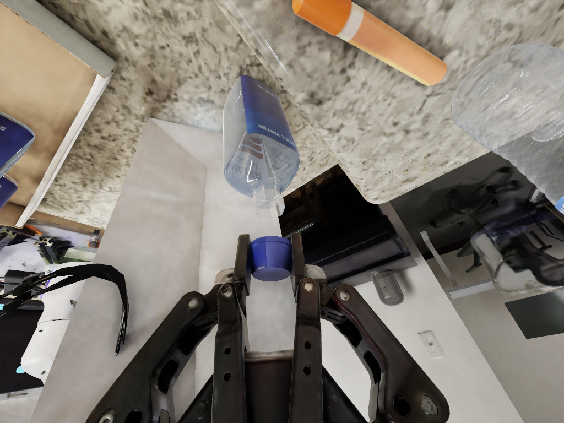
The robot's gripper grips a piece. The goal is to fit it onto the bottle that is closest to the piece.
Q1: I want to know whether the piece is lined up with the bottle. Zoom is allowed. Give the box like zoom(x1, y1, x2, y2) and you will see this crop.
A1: zoom(210, 190, 320, 300)
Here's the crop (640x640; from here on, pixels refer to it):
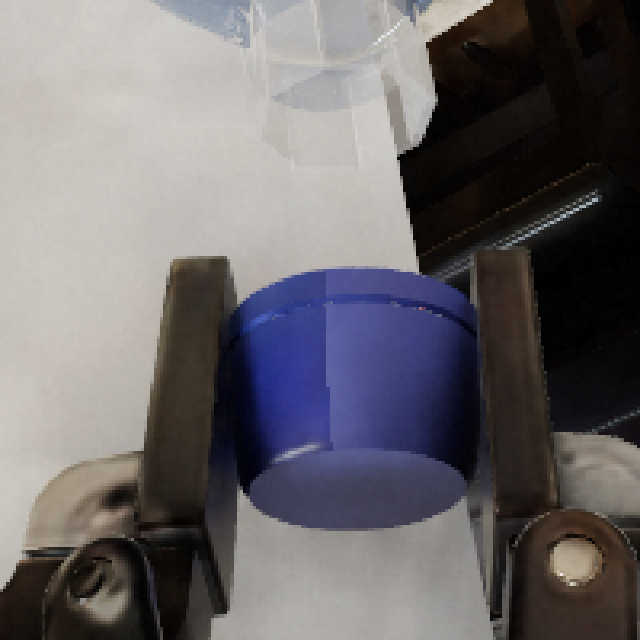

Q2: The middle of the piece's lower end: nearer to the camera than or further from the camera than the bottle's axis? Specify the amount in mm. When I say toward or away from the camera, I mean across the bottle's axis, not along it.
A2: further, 4.0 mm

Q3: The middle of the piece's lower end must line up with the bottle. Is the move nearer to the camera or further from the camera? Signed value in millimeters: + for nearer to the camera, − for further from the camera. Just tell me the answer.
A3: 4.0

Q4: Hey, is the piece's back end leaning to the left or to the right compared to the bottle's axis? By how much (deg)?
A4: left, 6.3°

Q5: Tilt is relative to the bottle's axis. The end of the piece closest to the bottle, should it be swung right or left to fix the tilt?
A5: It should be swung left.

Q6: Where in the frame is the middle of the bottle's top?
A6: [343, 121]

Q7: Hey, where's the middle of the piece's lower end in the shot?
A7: [355, 325]

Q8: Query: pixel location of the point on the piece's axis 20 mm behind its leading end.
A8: [357, 479]

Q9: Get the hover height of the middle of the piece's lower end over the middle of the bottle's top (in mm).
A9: 28.9 mm

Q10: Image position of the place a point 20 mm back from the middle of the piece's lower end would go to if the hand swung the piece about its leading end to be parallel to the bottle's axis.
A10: [376, 479]
